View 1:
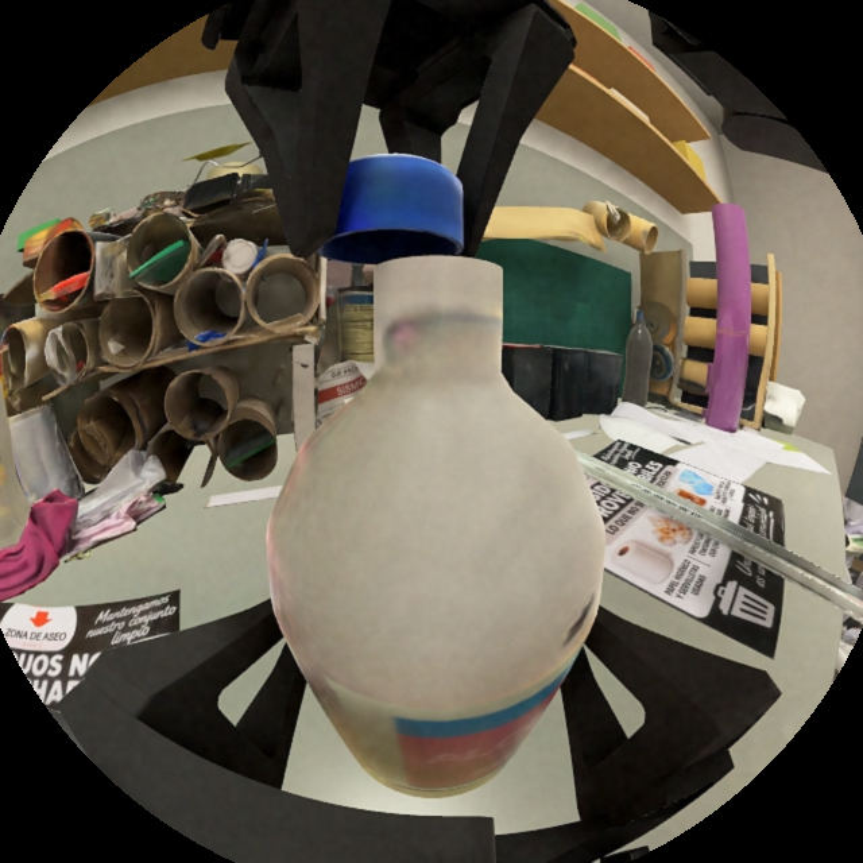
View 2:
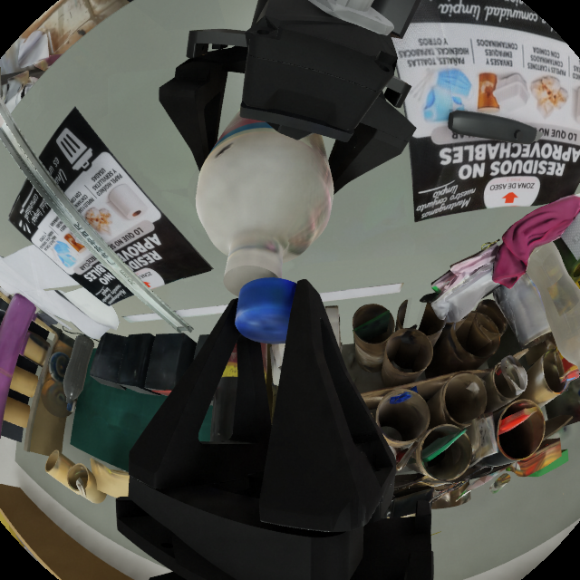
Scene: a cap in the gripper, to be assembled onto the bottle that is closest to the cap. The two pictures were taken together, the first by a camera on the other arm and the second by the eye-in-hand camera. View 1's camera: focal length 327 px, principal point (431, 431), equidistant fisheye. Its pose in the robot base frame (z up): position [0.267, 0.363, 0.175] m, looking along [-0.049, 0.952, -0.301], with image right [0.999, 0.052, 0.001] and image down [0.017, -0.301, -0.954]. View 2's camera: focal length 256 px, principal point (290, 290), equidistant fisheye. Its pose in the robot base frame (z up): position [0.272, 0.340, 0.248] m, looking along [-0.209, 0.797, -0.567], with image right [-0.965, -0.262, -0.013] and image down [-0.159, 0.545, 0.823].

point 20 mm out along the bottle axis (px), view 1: (438, 177)
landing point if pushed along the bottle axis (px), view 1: (389, 271)
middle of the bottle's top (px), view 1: (438, 269)
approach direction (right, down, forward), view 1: [0.00, 0.95, 0.30]
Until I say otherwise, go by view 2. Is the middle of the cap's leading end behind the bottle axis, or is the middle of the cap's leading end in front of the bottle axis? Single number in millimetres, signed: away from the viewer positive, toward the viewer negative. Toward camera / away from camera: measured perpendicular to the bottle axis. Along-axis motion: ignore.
2.1
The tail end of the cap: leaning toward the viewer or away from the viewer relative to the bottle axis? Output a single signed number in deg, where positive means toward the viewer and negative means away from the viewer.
-1
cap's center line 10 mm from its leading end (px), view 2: (272, 319)
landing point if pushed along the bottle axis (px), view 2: (274, 289)
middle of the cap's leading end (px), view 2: (273, 298)
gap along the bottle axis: 4.4 mm
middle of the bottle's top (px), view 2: (252, 284)
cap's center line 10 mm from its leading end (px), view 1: (390, 205)
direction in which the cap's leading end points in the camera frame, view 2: [0.02, -0.83, 0.55]
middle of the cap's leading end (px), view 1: (389, 250)
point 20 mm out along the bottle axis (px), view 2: (247, 328)
